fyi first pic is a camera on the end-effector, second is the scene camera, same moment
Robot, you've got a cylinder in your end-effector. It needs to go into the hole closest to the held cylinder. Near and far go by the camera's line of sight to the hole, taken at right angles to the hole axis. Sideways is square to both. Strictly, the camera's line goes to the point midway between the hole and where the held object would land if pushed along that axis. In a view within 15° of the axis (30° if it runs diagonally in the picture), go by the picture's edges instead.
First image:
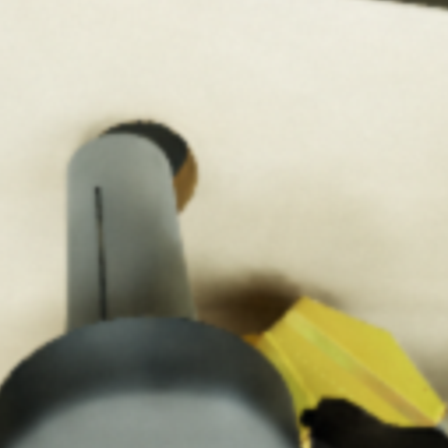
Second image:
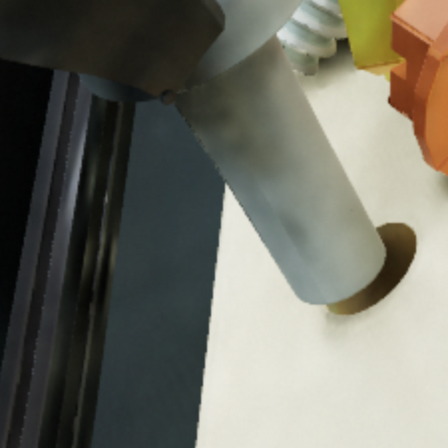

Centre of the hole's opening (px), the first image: (138, 175)
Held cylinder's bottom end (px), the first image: (117, 174)
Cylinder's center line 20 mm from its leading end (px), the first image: (126, 273)
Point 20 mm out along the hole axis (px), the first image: (148, 240)
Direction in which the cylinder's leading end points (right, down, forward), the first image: [-0.04, -0.52, 0.86]
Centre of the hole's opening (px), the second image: (369, 268)
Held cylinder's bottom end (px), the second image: (339, 270)
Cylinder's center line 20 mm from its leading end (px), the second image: (278, 163)
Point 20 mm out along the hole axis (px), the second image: (281, 179)
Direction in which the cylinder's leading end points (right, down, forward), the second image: [0.45, 0.70, 0.56]
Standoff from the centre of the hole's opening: 4.5 mm
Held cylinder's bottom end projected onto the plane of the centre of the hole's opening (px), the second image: (359, 289)
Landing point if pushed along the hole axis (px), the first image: (116, 161)
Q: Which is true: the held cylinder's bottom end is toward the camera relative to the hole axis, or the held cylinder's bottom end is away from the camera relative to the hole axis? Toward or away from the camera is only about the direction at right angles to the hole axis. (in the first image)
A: Toward
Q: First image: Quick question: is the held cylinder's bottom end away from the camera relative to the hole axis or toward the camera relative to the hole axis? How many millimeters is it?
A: 2.6 mm toward
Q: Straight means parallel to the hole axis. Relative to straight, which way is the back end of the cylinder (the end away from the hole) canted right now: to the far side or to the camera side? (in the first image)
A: Far side
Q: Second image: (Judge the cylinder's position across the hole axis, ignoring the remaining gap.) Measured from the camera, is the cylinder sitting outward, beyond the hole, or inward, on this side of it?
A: Inward
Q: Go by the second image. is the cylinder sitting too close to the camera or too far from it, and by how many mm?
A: too close to the camera, 2.1 mm
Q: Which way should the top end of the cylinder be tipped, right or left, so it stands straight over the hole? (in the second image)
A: It should be tipped left.
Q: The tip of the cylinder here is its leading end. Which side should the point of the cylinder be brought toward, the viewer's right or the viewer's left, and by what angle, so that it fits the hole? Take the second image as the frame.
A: The viewer's right, 12°
